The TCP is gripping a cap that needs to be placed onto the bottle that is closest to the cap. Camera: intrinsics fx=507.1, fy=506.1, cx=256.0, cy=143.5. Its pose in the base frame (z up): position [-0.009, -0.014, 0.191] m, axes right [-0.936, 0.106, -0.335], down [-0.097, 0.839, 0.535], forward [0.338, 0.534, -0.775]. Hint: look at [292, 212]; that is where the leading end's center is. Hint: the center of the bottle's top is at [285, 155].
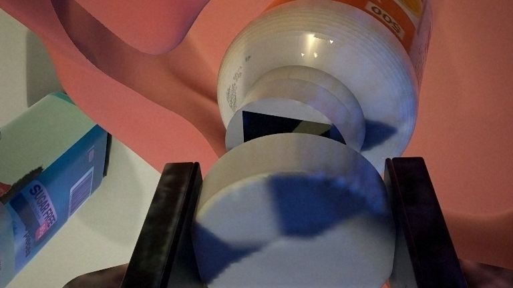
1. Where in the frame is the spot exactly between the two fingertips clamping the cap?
[292, 193]
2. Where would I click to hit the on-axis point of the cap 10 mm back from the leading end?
[292, 247]
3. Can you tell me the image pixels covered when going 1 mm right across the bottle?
4.2
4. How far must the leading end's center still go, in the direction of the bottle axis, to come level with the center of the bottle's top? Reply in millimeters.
18 mm
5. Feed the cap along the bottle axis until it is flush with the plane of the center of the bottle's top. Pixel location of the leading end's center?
[314, 162]
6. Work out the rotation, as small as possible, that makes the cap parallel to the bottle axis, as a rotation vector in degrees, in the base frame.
[2, 16, 0]
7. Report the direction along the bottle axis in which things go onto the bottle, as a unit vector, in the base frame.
[0.00, 0.00, -1.00]
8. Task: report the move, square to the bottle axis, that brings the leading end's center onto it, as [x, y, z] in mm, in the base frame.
[7.0, -1.2, 0.0]
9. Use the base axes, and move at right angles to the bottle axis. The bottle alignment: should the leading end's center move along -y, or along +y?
-y
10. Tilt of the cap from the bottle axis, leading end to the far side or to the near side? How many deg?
Far side, 5°
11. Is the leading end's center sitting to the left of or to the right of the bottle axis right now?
Right
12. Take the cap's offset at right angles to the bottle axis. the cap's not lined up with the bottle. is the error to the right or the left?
to the right
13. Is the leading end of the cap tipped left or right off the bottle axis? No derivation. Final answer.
Left
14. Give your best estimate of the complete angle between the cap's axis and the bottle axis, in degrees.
16°
